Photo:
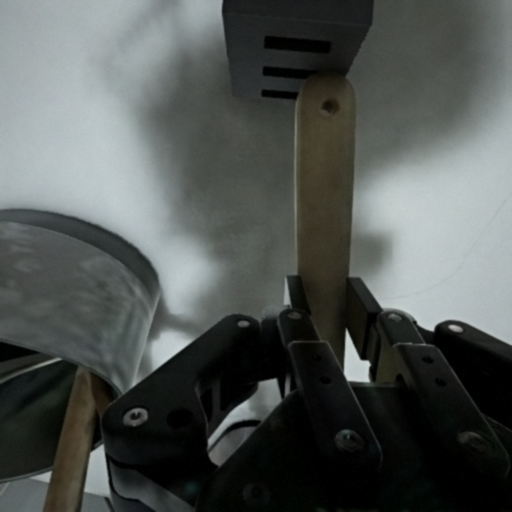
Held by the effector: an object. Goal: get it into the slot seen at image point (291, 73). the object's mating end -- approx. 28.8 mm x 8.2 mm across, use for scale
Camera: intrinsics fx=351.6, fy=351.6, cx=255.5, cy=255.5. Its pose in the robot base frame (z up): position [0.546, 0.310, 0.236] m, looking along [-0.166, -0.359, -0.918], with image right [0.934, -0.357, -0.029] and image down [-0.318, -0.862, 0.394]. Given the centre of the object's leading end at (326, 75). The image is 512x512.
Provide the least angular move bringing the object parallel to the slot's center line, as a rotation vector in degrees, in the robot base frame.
[1, -2, -3]
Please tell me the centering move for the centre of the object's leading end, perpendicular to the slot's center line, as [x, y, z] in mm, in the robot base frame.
[-15.8, 6.1, -2.7]
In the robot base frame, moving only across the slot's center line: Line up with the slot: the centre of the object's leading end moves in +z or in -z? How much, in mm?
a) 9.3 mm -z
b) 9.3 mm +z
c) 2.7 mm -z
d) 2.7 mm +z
c
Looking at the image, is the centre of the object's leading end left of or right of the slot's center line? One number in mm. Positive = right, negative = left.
+17.1
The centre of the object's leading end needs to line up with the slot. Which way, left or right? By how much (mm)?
left, 17.1 mm
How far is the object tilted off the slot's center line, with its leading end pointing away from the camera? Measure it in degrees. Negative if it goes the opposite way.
+2
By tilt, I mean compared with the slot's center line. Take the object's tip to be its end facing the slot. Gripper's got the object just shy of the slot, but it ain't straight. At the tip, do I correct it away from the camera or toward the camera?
Toward
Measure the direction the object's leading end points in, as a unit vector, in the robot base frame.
[0.34, 0.83, -0.44]
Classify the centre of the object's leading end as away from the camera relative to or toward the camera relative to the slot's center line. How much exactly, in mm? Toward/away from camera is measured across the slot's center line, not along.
toward, 1.0 mm
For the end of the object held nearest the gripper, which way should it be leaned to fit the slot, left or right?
left
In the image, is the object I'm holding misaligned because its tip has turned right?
No
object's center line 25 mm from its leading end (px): (325, 124)
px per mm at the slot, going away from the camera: 1.1
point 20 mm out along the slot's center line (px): (288, 112)
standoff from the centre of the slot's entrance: 1.1 mm
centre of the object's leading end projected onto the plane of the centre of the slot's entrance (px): (326, 73)
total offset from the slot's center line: 17.1 mm
